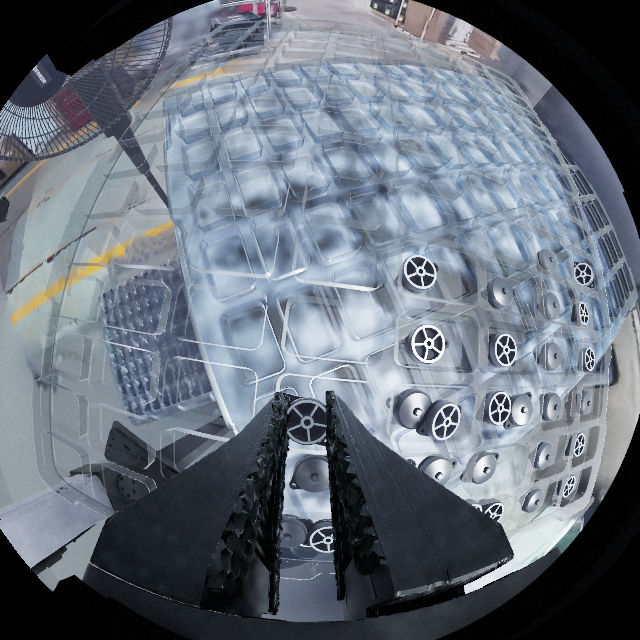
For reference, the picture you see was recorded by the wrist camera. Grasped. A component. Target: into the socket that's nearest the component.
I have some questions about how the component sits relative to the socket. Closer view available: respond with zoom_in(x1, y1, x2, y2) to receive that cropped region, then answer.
zoom_in(180, 290, 400, 510)
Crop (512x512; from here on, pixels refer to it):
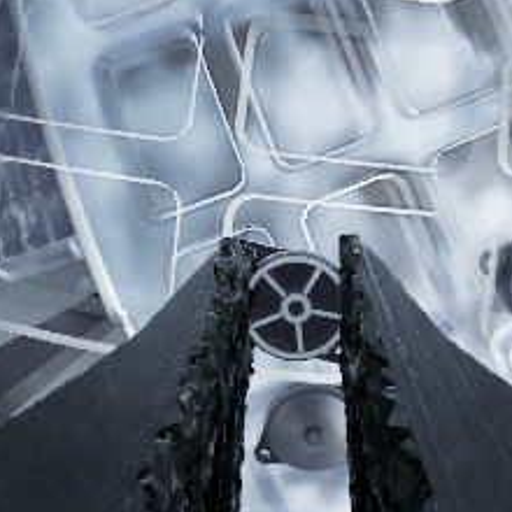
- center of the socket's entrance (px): (337, 277)
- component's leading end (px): (295, 301)
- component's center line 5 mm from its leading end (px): (296, 306)
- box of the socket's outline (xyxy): [209, 188, 462, 355]
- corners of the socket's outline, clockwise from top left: (225, 188), (462, 212), (445, 355), (209, 336)
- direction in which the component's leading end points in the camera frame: [-0.05, 0.21, 0.98]
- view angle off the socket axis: 10 degrees
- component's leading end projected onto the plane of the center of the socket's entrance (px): (295, 300)
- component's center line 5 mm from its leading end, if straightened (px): (296, 307)
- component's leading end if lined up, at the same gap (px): (338, 278)
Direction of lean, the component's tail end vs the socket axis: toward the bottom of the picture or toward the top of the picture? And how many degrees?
up, 2 degrees
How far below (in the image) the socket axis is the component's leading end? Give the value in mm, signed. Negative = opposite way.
4
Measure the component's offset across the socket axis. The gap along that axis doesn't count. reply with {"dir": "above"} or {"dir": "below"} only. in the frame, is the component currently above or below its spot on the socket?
{"dir": "below"}
